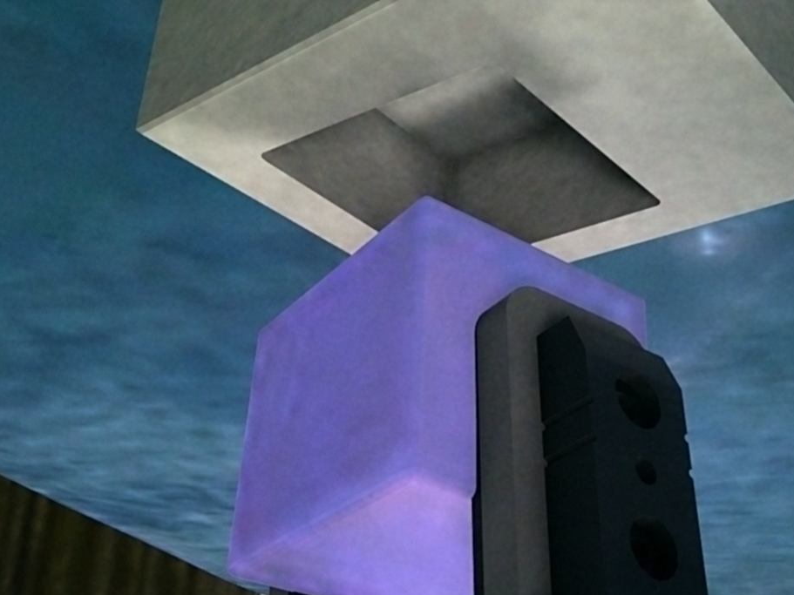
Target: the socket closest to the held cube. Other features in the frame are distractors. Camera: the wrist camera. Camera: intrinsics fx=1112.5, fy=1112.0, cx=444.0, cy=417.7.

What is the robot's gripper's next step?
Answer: Tilt the held cube's back end 4° to the left and 10° away from the viewer, pivoting on its leading end. Turn it 14° clockwise, as seen from its back end. Shift the held cube 9.1 mm away from the viewer. Then slide it straight in.
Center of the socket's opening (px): [459, 180]
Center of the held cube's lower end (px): [445, 315]
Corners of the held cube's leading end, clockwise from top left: [255, 332], [418, 183], [648, 297], [466, 411]
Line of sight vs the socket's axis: 59°
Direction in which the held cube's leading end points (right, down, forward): [0.01, -0.88, 0.48]
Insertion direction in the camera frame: [0.09, -0.94, 0.32]
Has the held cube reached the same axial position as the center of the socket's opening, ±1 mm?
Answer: No
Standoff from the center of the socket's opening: 25.7 mm
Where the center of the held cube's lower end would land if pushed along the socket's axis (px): [462, 146]
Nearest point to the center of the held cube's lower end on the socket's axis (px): [444, 341]
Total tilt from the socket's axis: 11°
